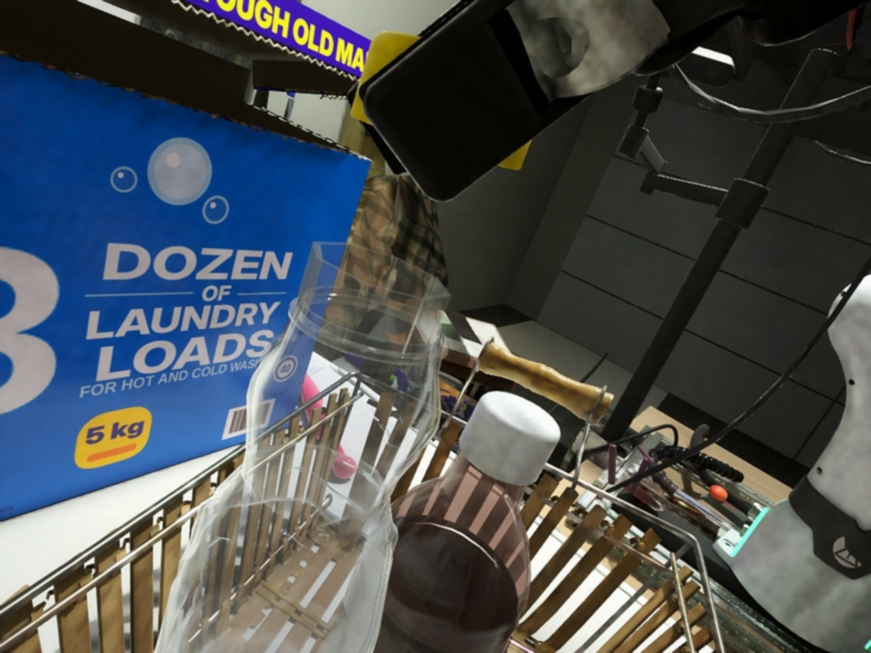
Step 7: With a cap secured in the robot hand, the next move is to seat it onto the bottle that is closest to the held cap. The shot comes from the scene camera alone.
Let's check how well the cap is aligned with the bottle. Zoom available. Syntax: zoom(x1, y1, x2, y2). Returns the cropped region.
zoom(180, 110, 550, 480)
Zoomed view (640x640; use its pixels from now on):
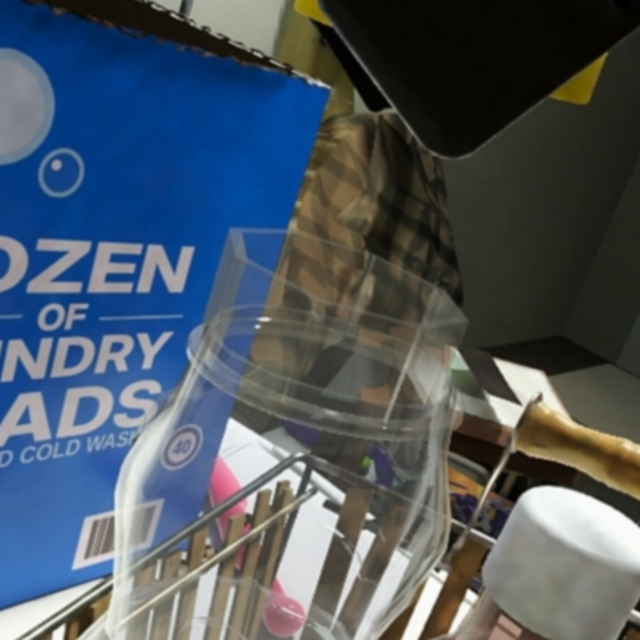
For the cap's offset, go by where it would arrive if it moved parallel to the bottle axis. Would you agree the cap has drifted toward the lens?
No
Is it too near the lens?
No
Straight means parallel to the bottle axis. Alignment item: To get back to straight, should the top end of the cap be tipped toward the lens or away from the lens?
The top end should be tipped 1.8° away from the lens.
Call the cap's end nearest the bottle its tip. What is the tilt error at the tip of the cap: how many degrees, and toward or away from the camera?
1.8° away from the camera
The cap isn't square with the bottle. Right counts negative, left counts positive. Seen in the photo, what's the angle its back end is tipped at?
2.5°
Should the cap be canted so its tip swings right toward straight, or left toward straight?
Left
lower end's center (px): x=443, y=59
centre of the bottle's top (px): x=350, y=273
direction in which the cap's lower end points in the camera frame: [-0.31, 0.89, 0.35]
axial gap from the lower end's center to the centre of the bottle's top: 26.5 mm
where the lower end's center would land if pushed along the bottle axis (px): x=368, y=269
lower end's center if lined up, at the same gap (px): x=427, y=53
